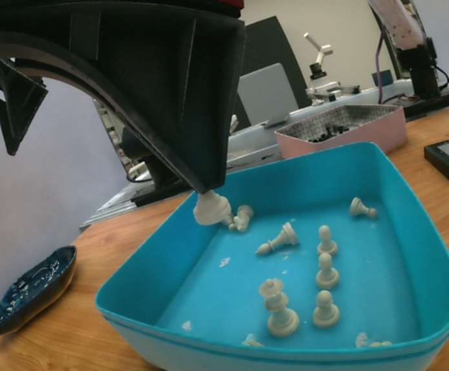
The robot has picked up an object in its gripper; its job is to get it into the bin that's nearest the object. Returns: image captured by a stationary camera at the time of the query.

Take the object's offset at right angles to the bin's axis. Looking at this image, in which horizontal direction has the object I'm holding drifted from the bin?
To the left.
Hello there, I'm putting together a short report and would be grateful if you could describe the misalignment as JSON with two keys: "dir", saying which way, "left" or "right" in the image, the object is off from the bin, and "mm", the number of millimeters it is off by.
{"dir": "left", "mm": 27.8}
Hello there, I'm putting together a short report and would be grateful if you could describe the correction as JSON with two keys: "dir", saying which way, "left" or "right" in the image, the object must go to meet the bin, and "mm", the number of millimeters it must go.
{"dir": "right", "mm": 27.8}
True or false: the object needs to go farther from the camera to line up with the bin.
True
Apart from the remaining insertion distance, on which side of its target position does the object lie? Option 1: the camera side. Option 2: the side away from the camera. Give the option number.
1
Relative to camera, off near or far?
Near
